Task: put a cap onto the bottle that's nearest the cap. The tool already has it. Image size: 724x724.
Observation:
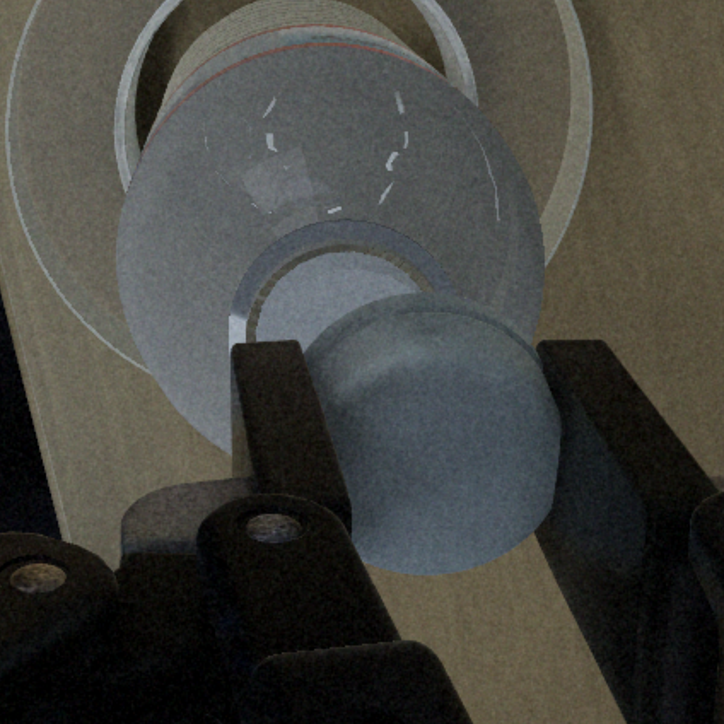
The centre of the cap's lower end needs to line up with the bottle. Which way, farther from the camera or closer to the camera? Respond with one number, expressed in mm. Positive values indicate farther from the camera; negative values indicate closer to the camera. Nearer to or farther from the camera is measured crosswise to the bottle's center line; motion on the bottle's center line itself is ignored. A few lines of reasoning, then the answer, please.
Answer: Leading end at (415, 407), bottle at (351, 362)
Gap along the axis ≈ 15.9 mm
Pushed straight on, it lands at (400, 363)
Its miss has a component of 13.8 px farther from the camera
Scale that way ≈ 8.33 px/mm
Offset = 13.8 / 8.33 = 1.7 mm
So: -1.7
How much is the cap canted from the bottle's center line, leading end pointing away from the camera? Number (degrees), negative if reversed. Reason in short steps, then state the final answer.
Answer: If it were straight, the cap would be seen about 19° from end-on
It's seen about 34° from end-on
Its rear end leans 34 - 19 = 15° farther from the camera, so its leading end points closer to the camera
So: -15
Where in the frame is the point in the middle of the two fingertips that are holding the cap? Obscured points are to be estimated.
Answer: (415, 424)
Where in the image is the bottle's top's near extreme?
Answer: (325, 272)
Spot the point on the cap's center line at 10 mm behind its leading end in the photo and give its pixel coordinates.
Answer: (432, 462)
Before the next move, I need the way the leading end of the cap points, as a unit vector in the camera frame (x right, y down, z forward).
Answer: [0.00, -0.36, 0.93]
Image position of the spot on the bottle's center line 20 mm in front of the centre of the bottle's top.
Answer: (365, 418)
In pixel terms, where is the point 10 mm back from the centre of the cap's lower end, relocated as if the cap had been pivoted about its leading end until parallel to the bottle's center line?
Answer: (426, 439)
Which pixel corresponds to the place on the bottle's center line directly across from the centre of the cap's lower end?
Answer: (362, 406)
